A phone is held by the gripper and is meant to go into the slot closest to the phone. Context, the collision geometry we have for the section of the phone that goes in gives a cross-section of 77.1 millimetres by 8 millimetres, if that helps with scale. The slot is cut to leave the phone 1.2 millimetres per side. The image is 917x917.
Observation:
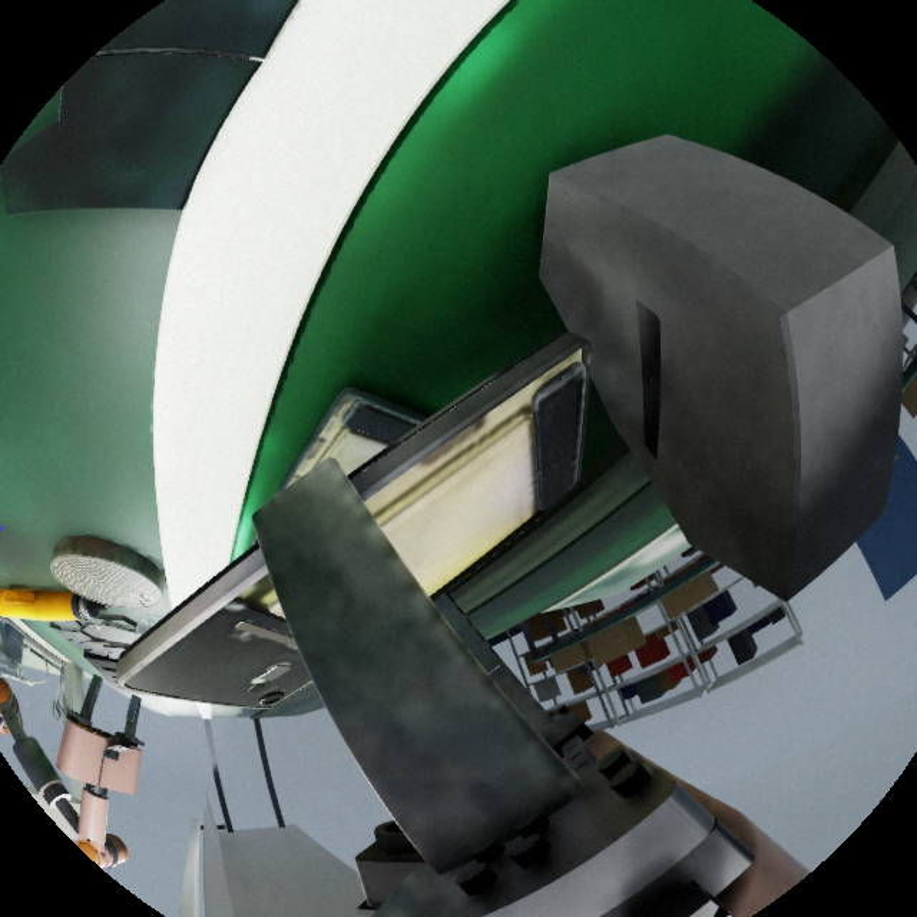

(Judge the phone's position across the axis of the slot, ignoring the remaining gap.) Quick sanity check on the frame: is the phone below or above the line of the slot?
Above

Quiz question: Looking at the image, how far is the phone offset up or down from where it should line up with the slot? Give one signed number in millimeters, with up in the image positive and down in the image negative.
+5.3 mm

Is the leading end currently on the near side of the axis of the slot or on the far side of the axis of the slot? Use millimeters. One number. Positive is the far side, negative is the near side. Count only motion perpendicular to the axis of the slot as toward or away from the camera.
+5.3

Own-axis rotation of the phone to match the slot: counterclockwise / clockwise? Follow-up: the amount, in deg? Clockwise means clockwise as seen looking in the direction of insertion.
1.3 degrees counterclockwise

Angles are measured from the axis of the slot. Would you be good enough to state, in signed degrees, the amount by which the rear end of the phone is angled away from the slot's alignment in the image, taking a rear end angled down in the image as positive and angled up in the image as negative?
+9.1°

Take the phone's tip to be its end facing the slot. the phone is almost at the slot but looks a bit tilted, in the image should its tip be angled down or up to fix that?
its tip should be angled down.

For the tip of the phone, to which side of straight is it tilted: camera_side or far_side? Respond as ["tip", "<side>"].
["tip", "far_side"]

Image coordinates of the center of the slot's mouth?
[651, 397]

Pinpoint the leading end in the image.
[578, 419]

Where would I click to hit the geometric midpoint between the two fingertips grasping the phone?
[372, 562]

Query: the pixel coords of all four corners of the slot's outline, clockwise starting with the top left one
[635, 297], [659, 318], [656, 461], [643, 443]

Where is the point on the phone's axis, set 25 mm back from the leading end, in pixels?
[525, 462]

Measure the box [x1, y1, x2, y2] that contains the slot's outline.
[635, 297, 659, 461]

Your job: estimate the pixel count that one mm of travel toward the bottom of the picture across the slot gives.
3.0

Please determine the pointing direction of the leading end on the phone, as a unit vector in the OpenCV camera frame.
[0.79, -0.58, 0.20]

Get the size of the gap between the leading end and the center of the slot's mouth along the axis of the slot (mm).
25.4

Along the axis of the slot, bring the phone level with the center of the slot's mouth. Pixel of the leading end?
[639, 386]
